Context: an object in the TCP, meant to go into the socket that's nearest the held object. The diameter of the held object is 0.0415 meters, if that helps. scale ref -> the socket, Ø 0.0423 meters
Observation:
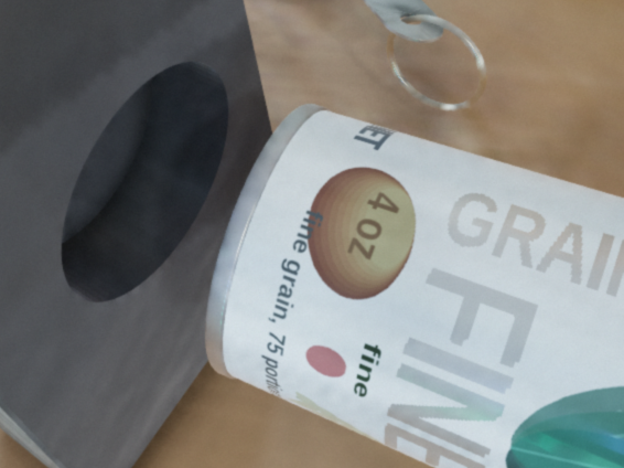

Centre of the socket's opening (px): (151, 184)
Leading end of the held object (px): (267, 237)
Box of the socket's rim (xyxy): [62, 61, 228, 302]
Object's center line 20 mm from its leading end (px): (403, 288)
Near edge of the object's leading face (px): (230, 214)
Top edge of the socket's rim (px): (213, 69)
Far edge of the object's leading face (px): (296, 256)
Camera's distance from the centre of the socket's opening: 15.8 cm
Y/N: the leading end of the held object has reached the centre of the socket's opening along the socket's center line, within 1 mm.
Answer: No
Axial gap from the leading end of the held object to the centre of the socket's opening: 21.6 mm
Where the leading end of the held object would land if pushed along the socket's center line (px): (152, 175)
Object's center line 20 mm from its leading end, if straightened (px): (393, 305)
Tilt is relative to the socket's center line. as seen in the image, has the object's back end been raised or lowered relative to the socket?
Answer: it's been raised.
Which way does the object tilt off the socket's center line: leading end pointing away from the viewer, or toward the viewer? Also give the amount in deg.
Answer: 5 degrees toward
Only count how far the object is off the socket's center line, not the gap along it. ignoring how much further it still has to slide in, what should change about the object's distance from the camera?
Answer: make it farther
